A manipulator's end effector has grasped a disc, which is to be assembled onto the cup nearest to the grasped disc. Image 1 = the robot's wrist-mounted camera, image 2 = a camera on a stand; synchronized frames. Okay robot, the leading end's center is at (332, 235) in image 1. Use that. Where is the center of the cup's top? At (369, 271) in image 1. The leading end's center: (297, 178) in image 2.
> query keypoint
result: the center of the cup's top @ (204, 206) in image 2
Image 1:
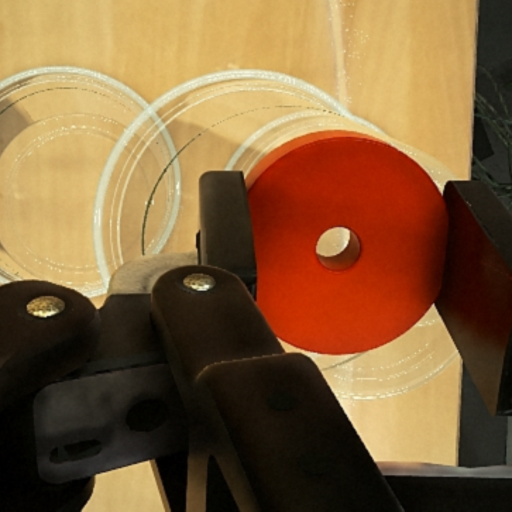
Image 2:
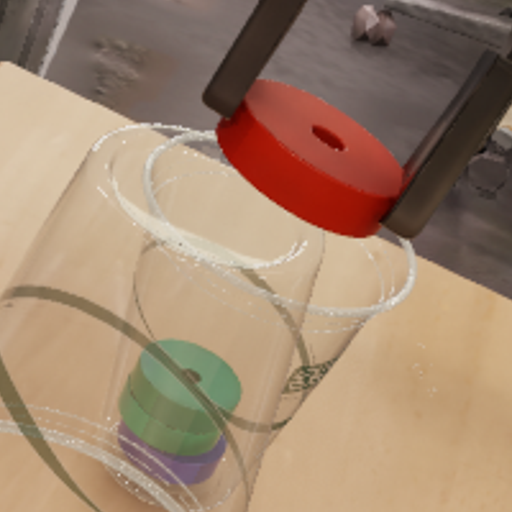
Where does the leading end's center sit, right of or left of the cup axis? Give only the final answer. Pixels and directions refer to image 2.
Right
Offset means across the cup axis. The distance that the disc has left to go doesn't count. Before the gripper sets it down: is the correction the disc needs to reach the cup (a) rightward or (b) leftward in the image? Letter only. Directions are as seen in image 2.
b
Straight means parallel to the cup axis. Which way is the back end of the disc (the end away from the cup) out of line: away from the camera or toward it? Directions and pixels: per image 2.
Away from the camera
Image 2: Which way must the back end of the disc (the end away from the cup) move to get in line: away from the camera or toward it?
Toward it
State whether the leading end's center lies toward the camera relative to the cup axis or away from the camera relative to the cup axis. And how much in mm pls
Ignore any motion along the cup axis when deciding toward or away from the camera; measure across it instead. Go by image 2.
Toward, 9 mm
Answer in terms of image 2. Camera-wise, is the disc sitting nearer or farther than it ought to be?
nearer
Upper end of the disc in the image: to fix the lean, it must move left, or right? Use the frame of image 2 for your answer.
left
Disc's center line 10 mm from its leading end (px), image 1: (342, 249)
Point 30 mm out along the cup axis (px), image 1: (431, 294)
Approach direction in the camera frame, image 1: [-0.22, -0.09, 0.97]
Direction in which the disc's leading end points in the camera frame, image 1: [-0.08, -0.22, 0.97]
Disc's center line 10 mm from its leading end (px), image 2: (325, 136)
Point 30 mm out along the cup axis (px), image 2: (259, 84)
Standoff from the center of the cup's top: 20 mm
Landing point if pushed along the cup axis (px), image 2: (259, 257)
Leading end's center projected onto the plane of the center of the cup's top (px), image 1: (300, 225)
